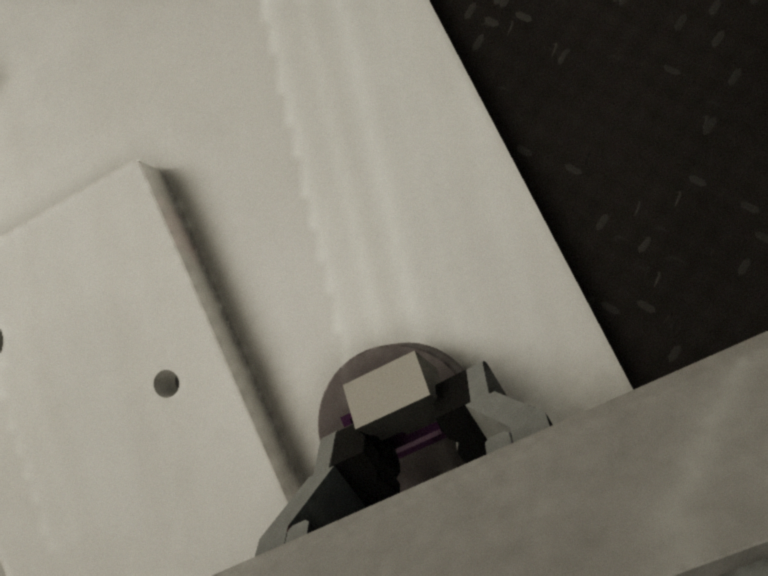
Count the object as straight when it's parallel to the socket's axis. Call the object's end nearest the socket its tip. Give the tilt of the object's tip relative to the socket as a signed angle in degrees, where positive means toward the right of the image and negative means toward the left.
+14°
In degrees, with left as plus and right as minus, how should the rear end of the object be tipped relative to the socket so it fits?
-14°
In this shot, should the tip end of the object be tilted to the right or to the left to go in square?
It should be tilted to the left.
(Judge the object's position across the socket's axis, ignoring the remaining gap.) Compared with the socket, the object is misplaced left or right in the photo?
Right
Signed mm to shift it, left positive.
9.2 mm
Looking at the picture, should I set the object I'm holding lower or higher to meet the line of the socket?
lower
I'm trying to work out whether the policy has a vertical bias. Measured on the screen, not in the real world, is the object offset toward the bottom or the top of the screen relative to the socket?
Top
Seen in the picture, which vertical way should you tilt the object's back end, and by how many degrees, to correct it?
Down, 19°
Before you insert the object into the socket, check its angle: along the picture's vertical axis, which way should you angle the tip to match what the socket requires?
Up
